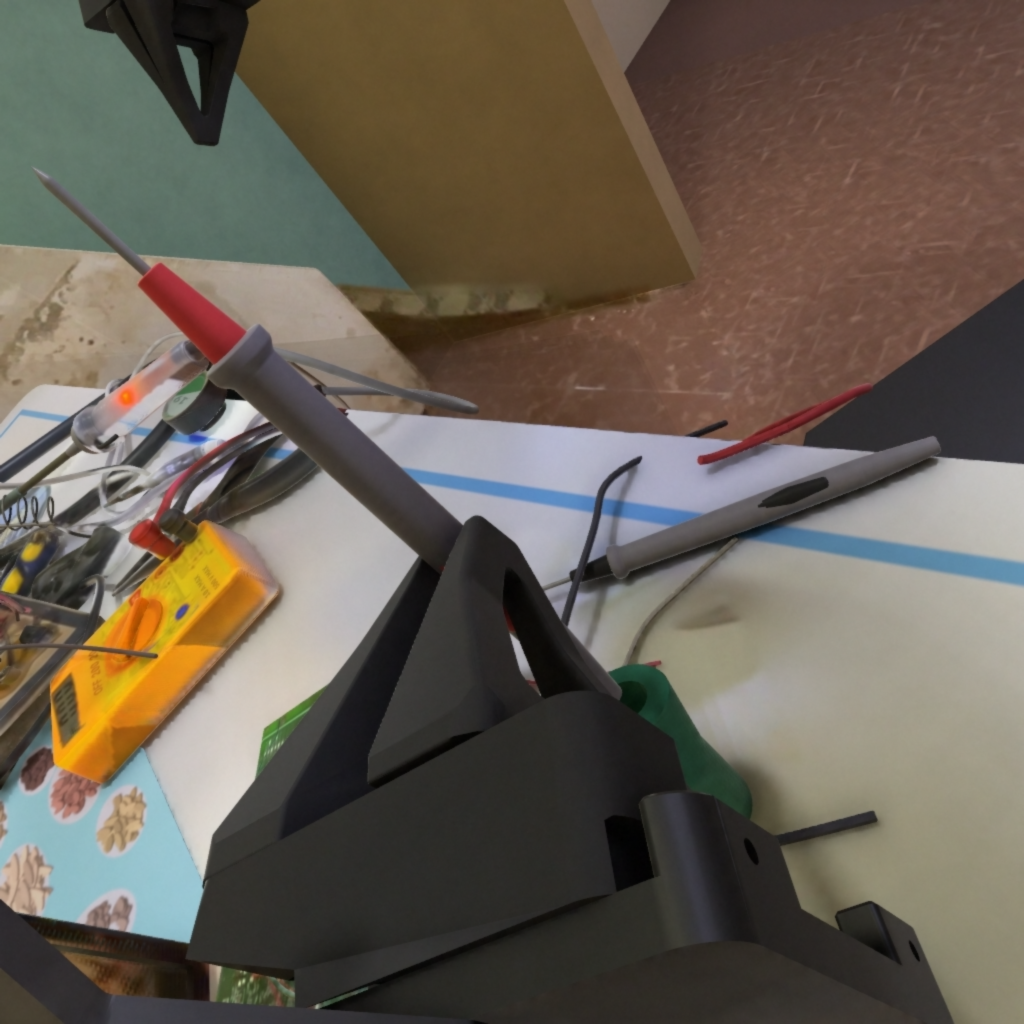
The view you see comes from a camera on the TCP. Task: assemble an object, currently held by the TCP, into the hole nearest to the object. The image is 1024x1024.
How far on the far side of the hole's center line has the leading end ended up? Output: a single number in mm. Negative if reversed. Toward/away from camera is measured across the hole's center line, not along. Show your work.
Leading end at (612, 696), hole at (622, 701)
Gap along the axis ≈ 7.4 mm
Pushed straight in, it lands at (625, 716)
Its miss has a component of 13.9 px nearer to the camera
Scale that way ≈ 2.69 px/mm
Offset = 13.9 / 2.69 = 5.2 mm
So: -5.2
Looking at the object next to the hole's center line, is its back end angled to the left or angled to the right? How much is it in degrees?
12° left
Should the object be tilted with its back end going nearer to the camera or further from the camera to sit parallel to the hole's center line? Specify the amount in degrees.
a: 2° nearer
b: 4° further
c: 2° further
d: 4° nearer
c
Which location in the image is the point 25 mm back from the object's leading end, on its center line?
(552, 641)
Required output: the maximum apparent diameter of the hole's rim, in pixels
54
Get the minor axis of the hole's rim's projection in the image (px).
37
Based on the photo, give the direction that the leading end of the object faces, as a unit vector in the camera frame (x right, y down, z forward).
[0.63, 0.63, 0.45]
